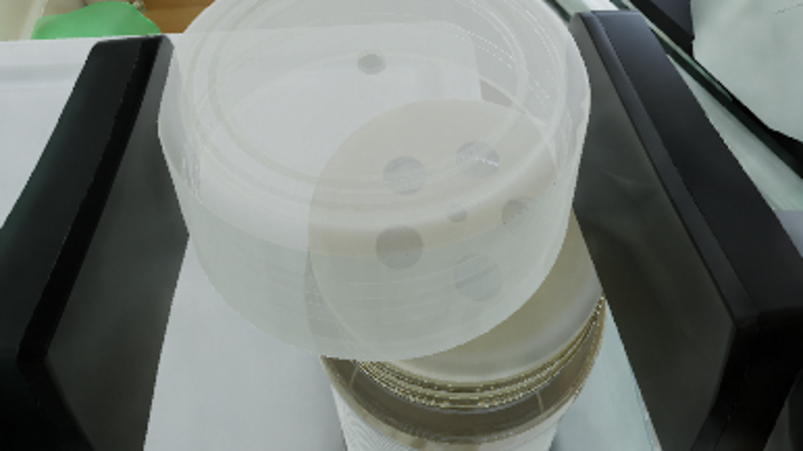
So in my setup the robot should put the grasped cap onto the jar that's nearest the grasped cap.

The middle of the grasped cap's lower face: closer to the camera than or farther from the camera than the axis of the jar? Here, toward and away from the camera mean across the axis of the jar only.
closer

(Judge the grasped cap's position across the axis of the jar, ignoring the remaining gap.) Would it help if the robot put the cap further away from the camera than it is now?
Yes

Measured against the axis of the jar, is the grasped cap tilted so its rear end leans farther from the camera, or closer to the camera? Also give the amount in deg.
farther, 6°

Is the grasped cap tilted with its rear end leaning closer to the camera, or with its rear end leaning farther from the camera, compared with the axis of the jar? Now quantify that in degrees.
farther, 6°

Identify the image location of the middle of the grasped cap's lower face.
(377, 174)

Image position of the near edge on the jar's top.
(464, 372)

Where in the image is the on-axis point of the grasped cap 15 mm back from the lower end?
(372, 81)

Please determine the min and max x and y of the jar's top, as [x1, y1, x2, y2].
[308, 95, 612, 369]

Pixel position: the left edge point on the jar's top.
(306, 210)

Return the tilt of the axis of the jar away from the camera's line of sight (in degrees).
30°

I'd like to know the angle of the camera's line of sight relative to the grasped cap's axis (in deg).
39°

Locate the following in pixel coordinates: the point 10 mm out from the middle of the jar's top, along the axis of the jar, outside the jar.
(459, 168)

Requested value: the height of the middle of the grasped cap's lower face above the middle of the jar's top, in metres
0.013 m

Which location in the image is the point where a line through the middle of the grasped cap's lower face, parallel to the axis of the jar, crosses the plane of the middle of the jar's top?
(381, 228)

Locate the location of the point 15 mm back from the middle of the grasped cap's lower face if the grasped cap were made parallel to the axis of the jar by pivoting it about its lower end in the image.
(370, 93)
